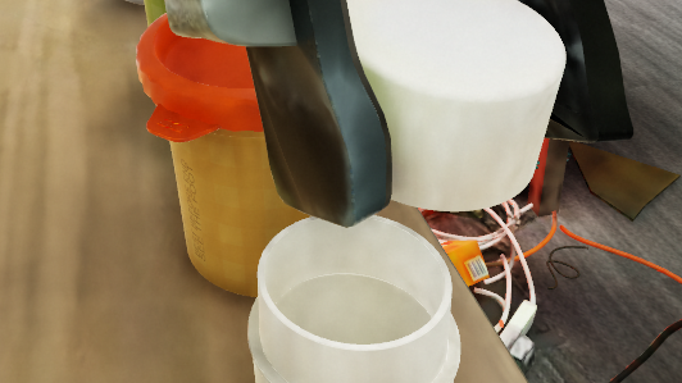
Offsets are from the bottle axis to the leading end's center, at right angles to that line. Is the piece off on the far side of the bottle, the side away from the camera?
Yes

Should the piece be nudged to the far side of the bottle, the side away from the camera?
No

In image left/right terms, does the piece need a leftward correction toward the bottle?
Yes

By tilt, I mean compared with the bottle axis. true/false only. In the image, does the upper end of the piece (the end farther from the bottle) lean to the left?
false

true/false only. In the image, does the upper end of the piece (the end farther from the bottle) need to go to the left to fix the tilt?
true

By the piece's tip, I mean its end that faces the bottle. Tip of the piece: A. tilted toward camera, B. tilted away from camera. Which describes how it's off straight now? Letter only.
B

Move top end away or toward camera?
away
